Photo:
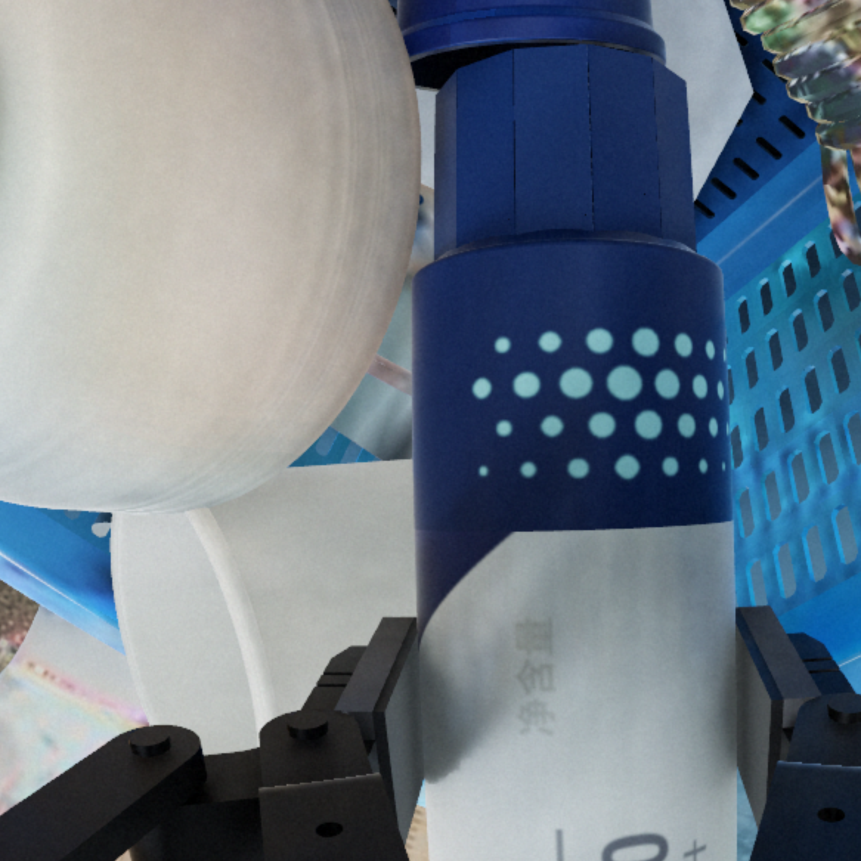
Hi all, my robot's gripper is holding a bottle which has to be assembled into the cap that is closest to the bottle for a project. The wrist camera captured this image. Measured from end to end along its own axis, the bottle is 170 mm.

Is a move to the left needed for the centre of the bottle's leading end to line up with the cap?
Yes
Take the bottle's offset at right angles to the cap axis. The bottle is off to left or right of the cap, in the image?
Right
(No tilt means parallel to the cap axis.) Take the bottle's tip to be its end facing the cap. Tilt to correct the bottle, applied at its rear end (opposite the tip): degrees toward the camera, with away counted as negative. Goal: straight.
-14°
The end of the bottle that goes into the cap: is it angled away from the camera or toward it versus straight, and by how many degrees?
Away from the camera, 14°
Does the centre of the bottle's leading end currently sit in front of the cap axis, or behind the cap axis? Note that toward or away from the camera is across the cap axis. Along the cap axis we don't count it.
In front
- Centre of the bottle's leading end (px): [562, 99]
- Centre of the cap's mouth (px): [525, 70]
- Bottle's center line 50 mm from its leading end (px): [570, 400]
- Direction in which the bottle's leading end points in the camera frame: [-0.03, -1.00, 0.09]
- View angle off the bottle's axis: 66°
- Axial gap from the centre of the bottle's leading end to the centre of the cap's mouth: 6 mm
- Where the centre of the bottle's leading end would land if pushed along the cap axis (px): [561, 64]
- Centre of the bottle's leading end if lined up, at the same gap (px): [526, 104]
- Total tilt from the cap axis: 14°
